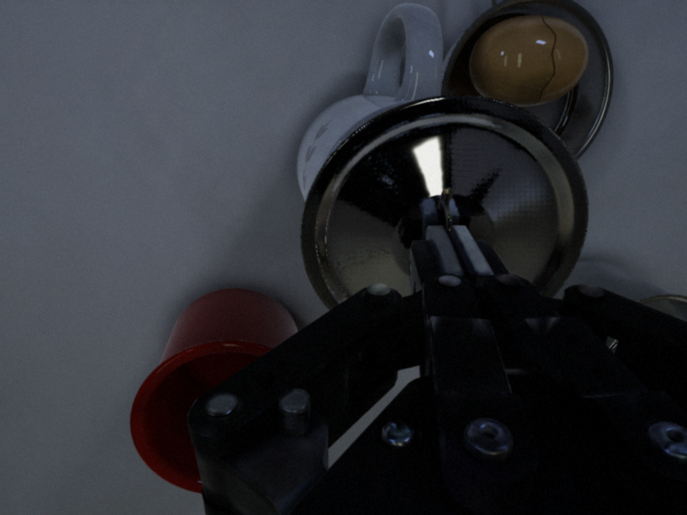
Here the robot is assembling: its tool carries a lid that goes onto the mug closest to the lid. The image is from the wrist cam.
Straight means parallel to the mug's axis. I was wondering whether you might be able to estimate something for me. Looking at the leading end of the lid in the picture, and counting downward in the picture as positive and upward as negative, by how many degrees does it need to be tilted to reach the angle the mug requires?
+10°
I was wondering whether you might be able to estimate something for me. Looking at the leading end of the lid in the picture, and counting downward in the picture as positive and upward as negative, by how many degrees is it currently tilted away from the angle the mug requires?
-10°
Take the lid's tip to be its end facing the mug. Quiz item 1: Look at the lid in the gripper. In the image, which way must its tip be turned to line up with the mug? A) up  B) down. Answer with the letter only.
B
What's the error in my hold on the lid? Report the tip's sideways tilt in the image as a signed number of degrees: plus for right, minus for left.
9°
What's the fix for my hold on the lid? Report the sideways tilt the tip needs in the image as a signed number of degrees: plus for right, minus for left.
-9°
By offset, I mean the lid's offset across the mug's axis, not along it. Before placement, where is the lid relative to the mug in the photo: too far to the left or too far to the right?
It's too far to the right.
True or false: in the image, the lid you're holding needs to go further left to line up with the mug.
True
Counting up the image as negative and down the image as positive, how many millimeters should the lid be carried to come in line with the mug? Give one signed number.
-3.8 mm
